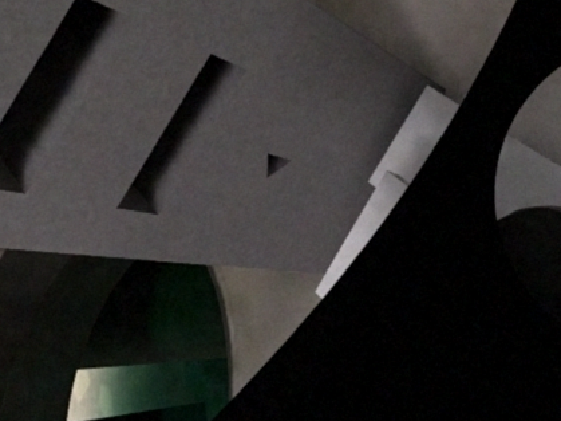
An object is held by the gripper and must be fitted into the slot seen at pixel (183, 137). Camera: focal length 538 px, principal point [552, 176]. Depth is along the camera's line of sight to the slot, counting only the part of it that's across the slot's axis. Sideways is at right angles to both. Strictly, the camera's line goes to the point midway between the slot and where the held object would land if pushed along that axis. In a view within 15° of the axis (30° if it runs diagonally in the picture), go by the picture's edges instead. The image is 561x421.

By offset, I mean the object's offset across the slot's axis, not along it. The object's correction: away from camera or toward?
Toward the camera.
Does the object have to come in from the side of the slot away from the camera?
Yes
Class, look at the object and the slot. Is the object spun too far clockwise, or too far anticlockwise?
anticlockwise
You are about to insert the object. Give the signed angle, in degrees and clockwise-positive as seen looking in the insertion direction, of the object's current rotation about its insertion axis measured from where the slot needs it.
-2°
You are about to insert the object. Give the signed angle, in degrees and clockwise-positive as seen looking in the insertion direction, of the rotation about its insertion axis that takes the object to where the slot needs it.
+2°
